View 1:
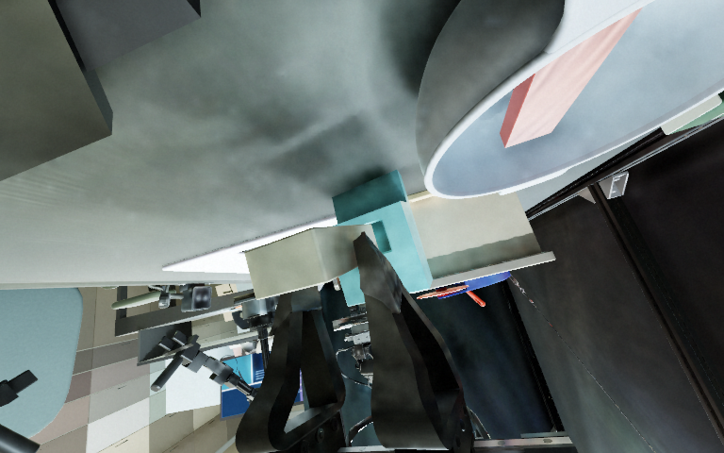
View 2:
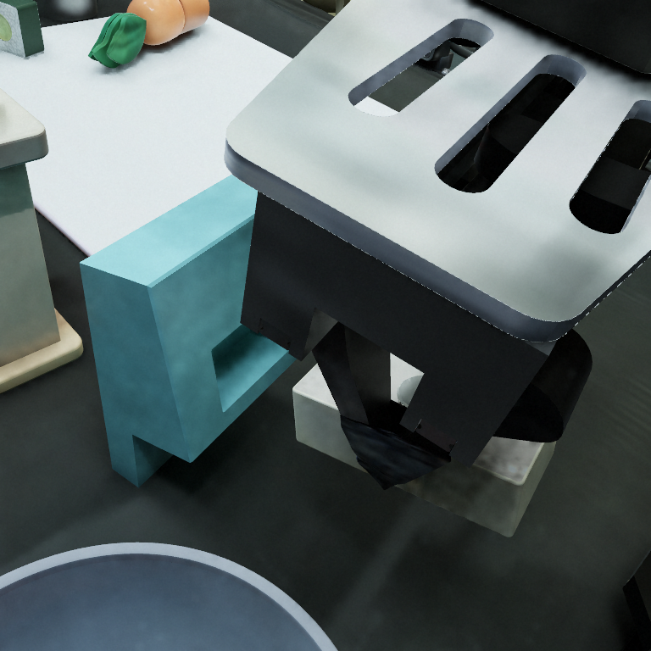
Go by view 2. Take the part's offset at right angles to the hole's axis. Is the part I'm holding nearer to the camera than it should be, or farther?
It's nearer than it should be.

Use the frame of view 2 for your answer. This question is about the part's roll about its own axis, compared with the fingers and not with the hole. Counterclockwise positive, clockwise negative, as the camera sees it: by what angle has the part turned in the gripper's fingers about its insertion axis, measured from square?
-6°

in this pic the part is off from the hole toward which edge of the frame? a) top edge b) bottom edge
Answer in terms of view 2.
b
